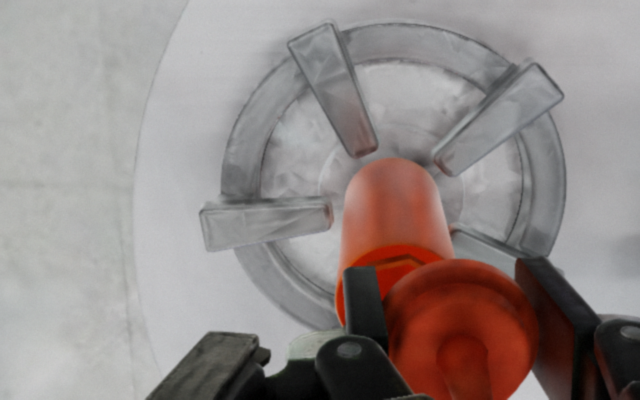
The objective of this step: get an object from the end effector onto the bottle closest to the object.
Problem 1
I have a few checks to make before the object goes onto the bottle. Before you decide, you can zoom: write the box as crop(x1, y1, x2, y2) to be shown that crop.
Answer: crop(200, 40, 560, 400)
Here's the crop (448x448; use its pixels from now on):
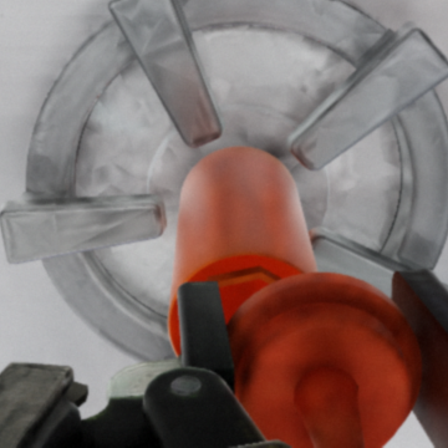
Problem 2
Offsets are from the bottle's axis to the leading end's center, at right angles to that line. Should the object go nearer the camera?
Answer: No
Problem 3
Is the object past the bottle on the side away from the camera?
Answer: No
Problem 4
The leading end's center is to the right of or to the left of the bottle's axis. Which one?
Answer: Right
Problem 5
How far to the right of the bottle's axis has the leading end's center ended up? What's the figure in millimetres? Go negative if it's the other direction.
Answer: 11.7
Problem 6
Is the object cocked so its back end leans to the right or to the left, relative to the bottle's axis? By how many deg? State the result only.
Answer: Right, 4°
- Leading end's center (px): [314, 363]
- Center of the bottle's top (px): [248, 335]
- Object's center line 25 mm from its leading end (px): [344, 439]
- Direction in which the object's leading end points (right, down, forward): [0.00, -0.28, 0.96]
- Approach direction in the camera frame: [0.05, -0.33, 0.94]
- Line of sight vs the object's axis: 29°
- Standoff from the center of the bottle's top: 31.7 mm
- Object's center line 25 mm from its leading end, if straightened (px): [334, 446]
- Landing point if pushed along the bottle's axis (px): [296, 287]
